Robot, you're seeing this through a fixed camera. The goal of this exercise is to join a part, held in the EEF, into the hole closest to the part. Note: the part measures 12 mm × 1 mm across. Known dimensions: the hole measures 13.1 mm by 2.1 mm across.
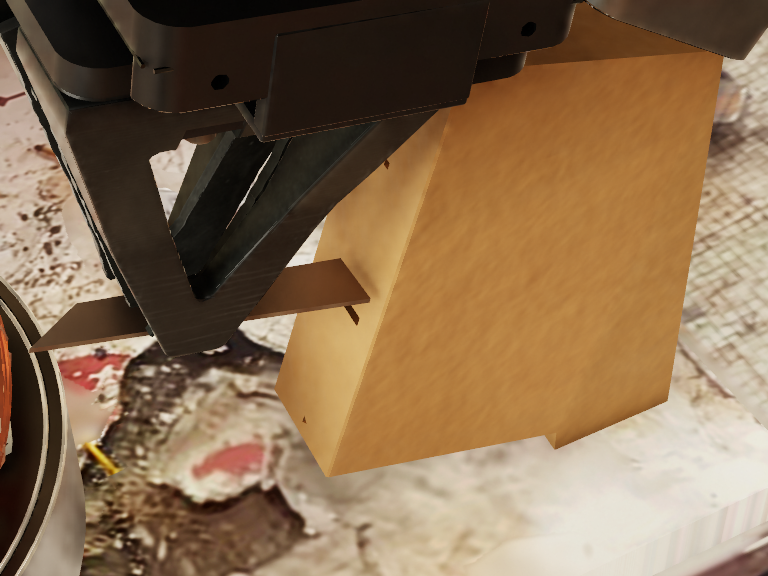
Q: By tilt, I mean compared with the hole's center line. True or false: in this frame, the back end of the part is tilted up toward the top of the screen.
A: False
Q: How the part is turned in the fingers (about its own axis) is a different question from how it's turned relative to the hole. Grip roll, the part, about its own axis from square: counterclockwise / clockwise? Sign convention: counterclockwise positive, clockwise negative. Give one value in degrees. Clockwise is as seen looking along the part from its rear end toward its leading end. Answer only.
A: 1
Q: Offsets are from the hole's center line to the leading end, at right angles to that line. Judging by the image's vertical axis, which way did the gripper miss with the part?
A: Up
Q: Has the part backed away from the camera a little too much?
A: No
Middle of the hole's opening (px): (343, 299)
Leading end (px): (355, 280)
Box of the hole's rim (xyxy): [327, 272, 359, 326]
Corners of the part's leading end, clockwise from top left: (340, 257), (370, 298), (369, 302), (339, 262)
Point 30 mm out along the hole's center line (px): (200, 319)
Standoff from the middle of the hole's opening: 2 mm
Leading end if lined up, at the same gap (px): (331, 300)
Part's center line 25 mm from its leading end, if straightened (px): (233, 296)
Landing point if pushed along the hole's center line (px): (366, 278)
